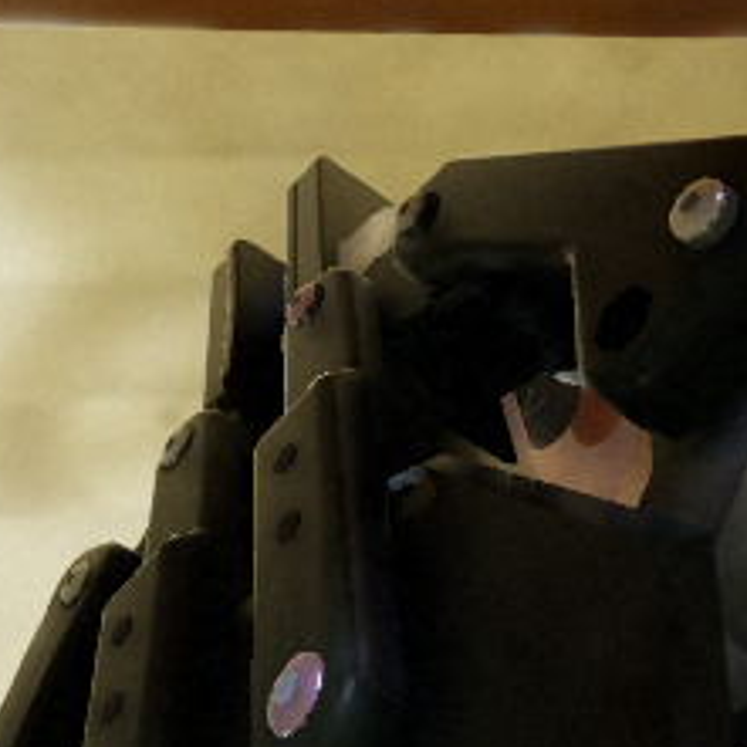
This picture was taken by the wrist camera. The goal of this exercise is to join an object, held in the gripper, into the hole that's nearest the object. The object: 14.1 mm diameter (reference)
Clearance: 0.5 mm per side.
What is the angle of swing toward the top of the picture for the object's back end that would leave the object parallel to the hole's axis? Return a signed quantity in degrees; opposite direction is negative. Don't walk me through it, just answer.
-11.4
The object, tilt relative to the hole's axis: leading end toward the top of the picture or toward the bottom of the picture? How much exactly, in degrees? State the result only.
down, 11.4 degrees
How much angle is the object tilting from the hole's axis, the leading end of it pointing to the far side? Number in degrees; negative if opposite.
0.4
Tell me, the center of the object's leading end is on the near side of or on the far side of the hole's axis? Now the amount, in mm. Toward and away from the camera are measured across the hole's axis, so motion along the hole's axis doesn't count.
far side, 3.6 mm
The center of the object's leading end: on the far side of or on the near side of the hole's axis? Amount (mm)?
far side, 3.6 mm
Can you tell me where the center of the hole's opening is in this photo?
(598, 400)
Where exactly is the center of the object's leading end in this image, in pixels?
(559, 415)
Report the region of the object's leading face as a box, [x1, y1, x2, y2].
[530, 377, 588, 454]
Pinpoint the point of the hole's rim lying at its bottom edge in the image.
(583, 446)
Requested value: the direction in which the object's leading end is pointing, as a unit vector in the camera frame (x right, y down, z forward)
[0.73, 0.55, 0.41]
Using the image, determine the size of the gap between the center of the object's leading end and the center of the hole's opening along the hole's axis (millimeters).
3.9 mm
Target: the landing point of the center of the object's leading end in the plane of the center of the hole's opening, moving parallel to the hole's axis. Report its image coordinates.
(578, 422)
